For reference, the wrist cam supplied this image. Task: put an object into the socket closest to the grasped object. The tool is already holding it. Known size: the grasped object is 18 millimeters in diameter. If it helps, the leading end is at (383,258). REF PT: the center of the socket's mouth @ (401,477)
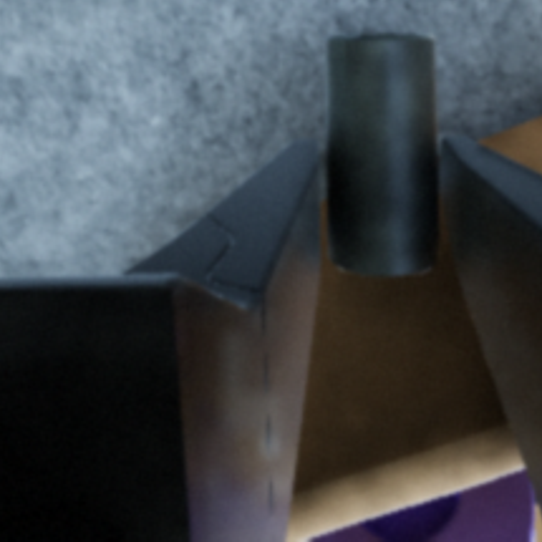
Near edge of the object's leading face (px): (387,280)
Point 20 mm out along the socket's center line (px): (394,402)
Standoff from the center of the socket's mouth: 0.0529 m
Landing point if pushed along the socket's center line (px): (404,479)
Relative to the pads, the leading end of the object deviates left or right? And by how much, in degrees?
Left, 0.2°
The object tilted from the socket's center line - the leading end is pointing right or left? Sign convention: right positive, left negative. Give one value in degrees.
-4.6
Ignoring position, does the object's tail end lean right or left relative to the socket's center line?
Right
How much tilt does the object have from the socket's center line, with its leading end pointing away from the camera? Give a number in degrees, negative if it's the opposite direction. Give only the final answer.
-22.5
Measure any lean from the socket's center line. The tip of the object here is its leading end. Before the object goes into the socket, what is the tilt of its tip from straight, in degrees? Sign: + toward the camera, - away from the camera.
+22.5°
